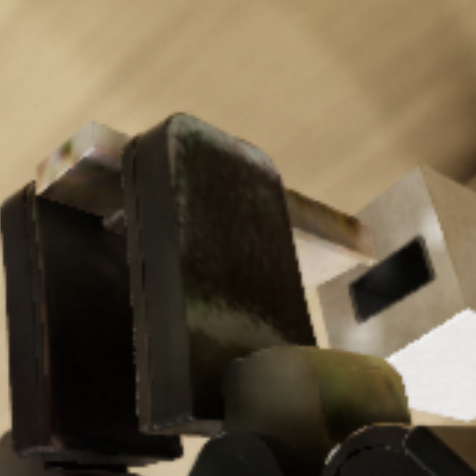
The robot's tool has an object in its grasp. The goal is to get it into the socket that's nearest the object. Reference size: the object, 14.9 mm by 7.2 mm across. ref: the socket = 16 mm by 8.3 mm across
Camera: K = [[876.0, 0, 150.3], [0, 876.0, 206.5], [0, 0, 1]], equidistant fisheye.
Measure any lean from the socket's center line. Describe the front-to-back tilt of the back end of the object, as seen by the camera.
Leaning toward the camera
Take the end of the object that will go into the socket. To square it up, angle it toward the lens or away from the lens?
Toward the lens
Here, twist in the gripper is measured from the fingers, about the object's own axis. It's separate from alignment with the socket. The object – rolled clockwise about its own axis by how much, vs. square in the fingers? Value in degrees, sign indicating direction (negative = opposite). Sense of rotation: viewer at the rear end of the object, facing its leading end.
-0.8
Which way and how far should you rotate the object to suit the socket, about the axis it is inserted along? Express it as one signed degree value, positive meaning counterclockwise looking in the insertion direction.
+4.4°
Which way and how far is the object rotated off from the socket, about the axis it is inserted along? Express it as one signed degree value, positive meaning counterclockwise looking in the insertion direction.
-4.4°
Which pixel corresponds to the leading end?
[336, 260]
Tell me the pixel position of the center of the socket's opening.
[390, 282]
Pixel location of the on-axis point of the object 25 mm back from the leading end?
[227, 219]
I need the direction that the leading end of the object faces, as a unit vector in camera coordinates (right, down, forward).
[0.75, 0.27, 0.60]
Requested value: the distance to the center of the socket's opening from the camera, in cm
15.0 cm
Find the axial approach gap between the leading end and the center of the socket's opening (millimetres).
13.4 mm
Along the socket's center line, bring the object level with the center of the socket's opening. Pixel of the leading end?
[390, 281]
